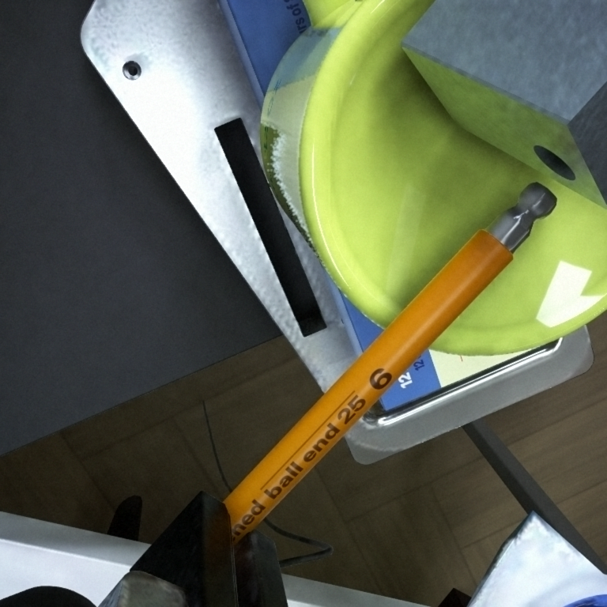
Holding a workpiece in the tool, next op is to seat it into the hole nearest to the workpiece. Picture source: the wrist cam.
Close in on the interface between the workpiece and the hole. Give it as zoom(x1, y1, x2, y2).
zoom(387, 100, 607, 320)
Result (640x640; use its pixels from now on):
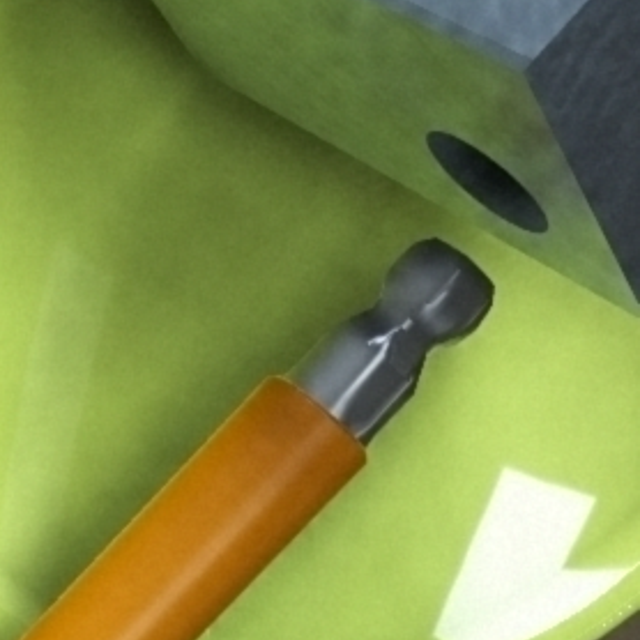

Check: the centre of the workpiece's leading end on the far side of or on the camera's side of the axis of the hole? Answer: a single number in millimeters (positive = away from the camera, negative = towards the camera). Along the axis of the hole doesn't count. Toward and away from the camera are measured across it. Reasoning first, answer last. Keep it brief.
Leading end at (464, 264), hole at (486, 182)
Gap along the axis ≈ 2.4 mm
Pushed straight in, it lands at (494, 231)
Its miss has a component of 33.0 px away from the camera
Scale that way ≈ 4.77 px/mm
Offset = 33.0 / 4.77 = 6.9 mm
Final answer: 6.9

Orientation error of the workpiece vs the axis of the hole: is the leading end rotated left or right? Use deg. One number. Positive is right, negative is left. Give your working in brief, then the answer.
Leading end at (464, 264)
20 mm back along its center line: (219, 520)
If it were straight, that would be at (223, 523)
The difference has a component of 5.3 px left
At about 17.13 px/mm, that's 5.3 / 17.13 = 0.3 mm
Its tail end leans asin(0.3 / 20) = 1° that way, so its leading end points right
Final answer: 1

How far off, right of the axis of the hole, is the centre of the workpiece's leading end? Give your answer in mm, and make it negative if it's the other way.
2.2
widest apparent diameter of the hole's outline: 153 px
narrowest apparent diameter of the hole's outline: 41 px
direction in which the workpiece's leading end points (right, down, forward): [0.67, -0.73, -0.15]
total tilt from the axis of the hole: 1°
